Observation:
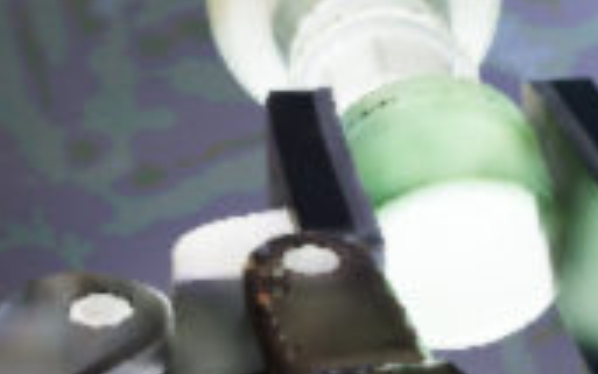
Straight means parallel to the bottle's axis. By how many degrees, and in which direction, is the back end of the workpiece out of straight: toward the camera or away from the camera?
15°, away from the camera

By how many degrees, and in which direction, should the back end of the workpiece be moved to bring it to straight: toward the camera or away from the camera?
15°, toward the camera

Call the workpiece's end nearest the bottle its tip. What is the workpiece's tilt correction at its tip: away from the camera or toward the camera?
The tip needs 15° away from the camera.

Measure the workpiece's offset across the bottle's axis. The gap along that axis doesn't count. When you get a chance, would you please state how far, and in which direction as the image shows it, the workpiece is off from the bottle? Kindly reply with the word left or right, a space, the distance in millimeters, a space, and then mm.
right 2.8 mm

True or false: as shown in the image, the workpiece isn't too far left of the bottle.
True
